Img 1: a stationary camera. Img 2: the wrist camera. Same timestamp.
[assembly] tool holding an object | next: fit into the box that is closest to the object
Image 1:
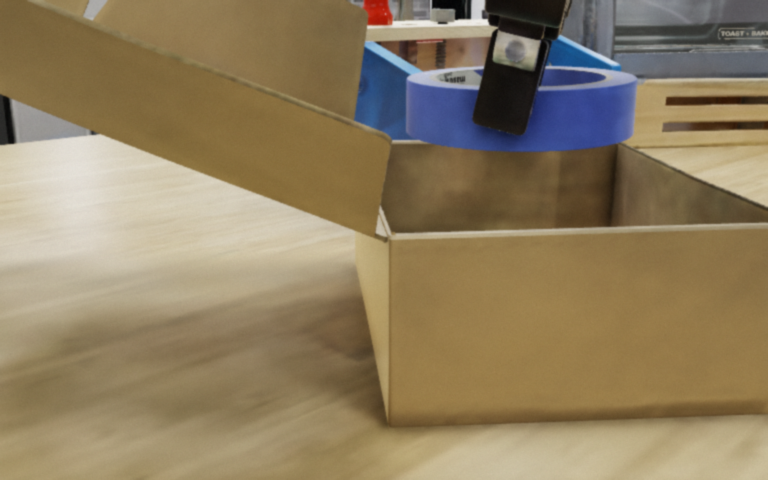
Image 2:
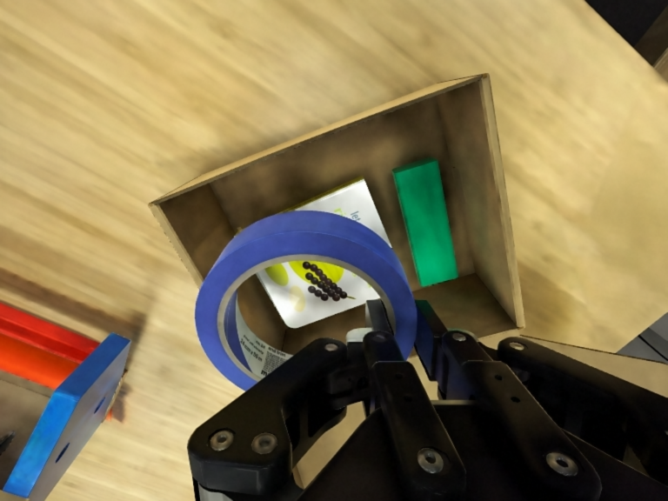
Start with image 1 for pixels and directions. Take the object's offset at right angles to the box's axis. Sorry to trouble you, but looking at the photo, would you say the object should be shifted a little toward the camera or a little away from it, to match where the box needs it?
toward
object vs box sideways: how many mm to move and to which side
5.6 mm, right
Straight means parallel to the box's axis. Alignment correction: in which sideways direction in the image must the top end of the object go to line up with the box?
Right
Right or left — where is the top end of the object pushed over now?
It is pushed over to the left.
